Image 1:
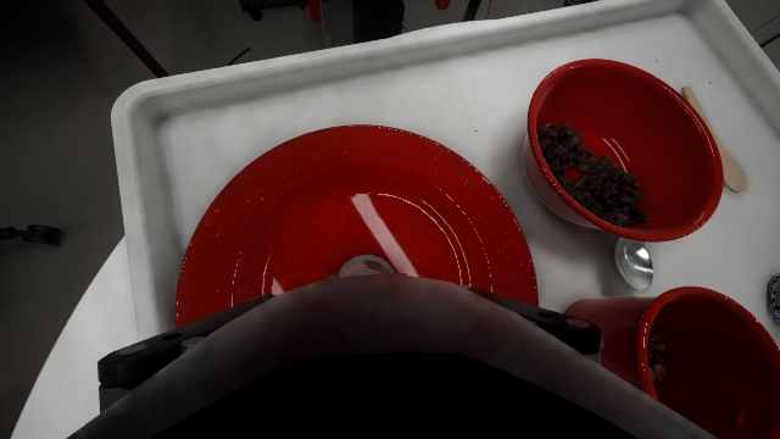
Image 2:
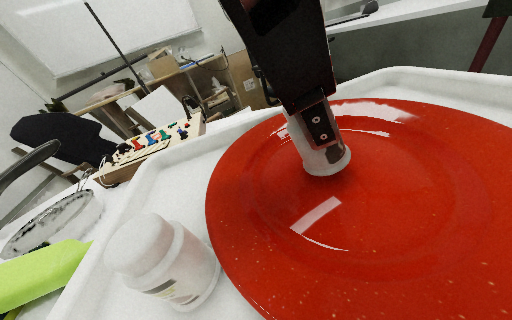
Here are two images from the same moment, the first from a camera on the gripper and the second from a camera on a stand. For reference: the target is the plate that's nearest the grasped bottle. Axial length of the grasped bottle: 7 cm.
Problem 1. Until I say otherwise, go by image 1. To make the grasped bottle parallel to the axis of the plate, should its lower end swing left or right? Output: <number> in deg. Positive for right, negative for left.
0

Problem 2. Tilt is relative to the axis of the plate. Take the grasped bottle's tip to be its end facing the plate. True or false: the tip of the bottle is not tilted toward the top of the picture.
False

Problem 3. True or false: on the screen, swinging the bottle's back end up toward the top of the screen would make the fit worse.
False

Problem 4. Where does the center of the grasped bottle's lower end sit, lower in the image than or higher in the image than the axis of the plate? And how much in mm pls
Lower, 3 mm

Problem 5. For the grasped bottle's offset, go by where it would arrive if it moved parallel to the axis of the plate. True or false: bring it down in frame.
False
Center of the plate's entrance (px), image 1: [369, 280]
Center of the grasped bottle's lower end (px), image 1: [366, 285]
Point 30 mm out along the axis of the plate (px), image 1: [370, 278]
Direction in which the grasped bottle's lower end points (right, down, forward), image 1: [-0.10, 0.00, 1.00]
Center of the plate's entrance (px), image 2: [329, 164]
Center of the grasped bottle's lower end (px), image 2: [325, 159]
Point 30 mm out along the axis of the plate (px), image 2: [330, 139]
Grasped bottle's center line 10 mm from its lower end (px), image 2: [322, 152]
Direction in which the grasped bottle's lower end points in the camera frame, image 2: [0.53, 0.68, 0.51]
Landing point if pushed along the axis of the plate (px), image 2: [325, 163]
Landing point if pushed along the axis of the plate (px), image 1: [366, 285]

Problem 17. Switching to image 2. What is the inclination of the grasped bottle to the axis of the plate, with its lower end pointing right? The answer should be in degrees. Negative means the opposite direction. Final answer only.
+16

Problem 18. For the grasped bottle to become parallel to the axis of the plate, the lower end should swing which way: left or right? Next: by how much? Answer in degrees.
Left, 16 degrees
